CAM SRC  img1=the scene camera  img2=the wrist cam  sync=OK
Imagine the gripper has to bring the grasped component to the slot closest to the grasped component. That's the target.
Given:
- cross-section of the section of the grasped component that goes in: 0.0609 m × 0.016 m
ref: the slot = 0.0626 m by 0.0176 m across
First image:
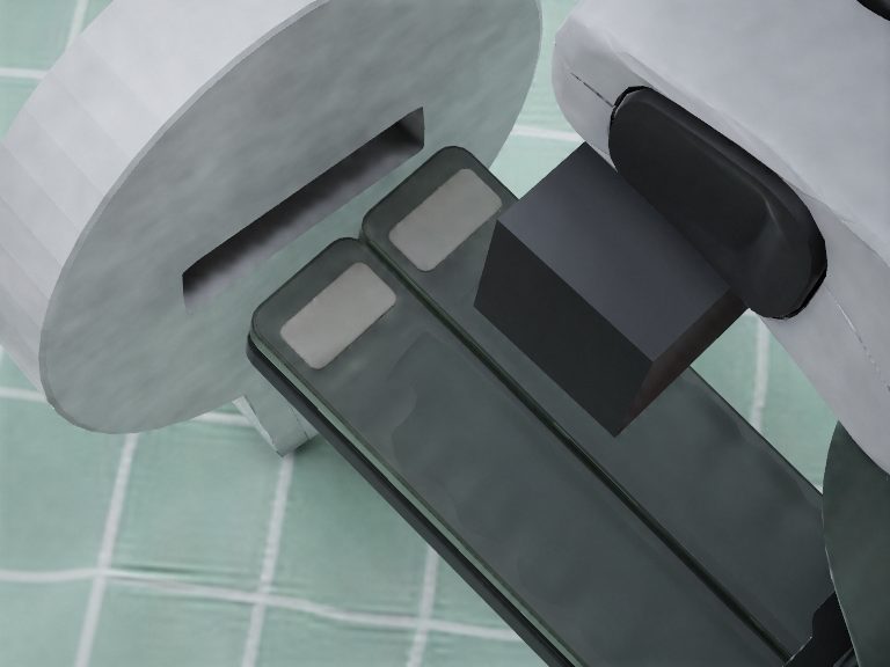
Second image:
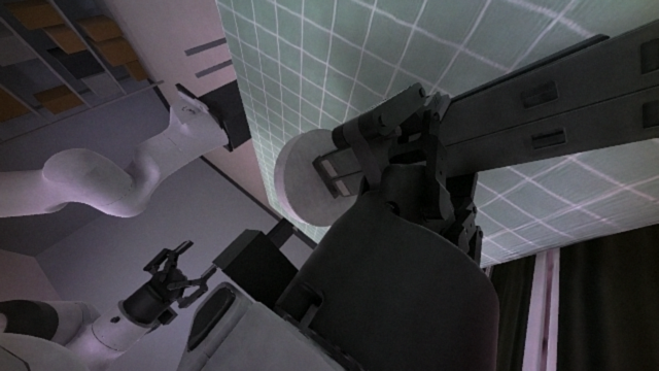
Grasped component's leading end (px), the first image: (345, 239)
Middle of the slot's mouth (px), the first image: (306, 208)
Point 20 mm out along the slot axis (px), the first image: (369, 274)
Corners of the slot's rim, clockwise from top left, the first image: (178, 273), (425, 101), (424, 148), (187, 315)
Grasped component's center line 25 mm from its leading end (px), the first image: (433, 326)
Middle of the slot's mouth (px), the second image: (327, 178)
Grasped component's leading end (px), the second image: (332, 176)
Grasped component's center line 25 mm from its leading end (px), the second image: (346, 172)
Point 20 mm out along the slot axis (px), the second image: (337, 177)
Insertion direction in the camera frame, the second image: [-0.64, -0.01, 0.77]
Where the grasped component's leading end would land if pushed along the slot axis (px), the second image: (327, 176)
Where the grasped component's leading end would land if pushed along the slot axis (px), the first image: (313, 204)
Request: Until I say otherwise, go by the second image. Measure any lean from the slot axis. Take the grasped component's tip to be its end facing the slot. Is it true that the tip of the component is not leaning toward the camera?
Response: No
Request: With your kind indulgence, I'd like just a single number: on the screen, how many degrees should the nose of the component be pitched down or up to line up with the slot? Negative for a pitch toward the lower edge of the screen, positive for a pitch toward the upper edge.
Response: +11°
